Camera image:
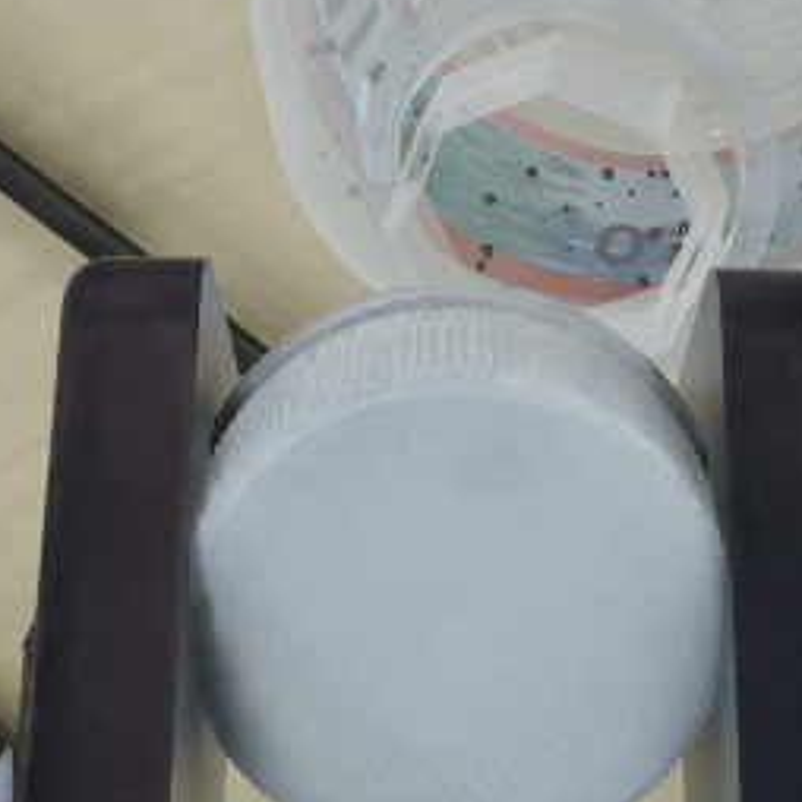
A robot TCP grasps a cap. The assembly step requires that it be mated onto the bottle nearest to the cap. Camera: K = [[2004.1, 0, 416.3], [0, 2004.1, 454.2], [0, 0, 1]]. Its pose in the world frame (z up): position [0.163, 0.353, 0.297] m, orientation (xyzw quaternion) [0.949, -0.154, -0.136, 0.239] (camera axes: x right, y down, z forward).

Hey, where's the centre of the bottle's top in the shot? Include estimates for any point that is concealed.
(547, 236)
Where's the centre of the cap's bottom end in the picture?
(454, 533)
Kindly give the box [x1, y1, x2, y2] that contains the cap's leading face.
[191, 279, 719, 763]
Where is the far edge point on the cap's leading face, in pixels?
(388, 756)
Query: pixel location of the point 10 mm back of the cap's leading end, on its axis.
(454, 615)
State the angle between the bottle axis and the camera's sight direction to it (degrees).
25
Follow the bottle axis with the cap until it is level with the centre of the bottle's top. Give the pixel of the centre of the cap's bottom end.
(539, 267)
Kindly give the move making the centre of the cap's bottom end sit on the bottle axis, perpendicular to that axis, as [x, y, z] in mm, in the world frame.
[1.3, 2.0, 0.0]
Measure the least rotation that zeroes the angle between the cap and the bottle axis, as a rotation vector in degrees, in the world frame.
[4, -12, 0]
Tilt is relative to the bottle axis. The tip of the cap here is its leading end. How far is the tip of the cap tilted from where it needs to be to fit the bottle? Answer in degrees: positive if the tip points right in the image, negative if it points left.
-7°
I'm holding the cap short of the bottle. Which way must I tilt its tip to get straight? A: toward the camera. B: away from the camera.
A
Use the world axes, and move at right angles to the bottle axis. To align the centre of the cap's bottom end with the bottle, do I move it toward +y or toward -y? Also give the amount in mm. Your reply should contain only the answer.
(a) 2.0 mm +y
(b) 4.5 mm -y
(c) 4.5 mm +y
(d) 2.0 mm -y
a
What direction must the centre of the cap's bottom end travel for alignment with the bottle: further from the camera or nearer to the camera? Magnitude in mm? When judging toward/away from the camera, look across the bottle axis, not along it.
2.4 mm nearer
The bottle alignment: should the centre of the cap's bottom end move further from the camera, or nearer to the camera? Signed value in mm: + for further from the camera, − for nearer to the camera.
-2.4
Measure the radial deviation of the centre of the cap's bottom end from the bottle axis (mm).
2.4
